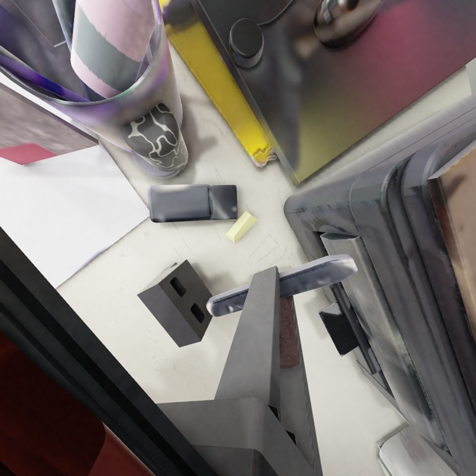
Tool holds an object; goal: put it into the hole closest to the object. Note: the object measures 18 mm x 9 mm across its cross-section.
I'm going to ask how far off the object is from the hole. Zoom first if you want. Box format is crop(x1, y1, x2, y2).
crop(160, 250, 260, 350)
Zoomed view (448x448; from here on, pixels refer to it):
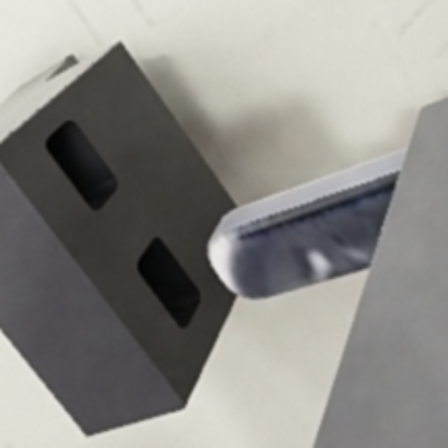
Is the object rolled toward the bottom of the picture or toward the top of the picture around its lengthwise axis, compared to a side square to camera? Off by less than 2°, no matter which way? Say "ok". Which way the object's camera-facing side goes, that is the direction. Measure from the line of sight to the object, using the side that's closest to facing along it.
Down
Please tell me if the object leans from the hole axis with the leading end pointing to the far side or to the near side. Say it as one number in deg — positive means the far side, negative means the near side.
1
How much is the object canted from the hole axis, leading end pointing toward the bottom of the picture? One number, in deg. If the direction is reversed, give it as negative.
-2
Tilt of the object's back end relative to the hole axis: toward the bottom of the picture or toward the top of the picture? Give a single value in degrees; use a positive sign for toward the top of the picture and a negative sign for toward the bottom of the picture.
-2
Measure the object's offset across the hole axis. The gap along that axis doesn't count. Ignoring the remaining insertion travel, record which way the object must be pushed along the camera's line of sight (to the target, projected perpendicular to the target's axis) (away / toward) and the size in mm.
Away, 3.2 mm
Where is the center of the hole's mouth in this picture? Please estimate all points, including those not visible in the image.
(170, 282)
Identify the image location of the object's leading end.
(223, 262)
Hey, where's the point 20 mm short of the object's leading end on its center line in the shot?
(299, 237)
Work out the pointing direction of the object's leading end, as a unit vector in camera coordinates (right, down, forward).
[-0.83, 0.41, 0.37]
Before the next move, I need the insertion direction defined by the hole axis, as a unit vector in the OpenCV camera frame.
[-0.83, 0.44, 0.35]
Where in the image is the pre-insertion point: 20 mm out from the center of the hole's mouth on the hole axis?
(238, 256)
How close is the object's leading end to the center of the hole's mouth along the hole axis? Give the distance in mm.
18.4 mm
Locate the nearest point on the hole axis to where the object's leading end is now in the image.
(232, 258)
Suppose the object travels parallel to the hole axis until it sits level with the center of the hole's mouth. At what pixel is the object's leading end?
(160, 285)
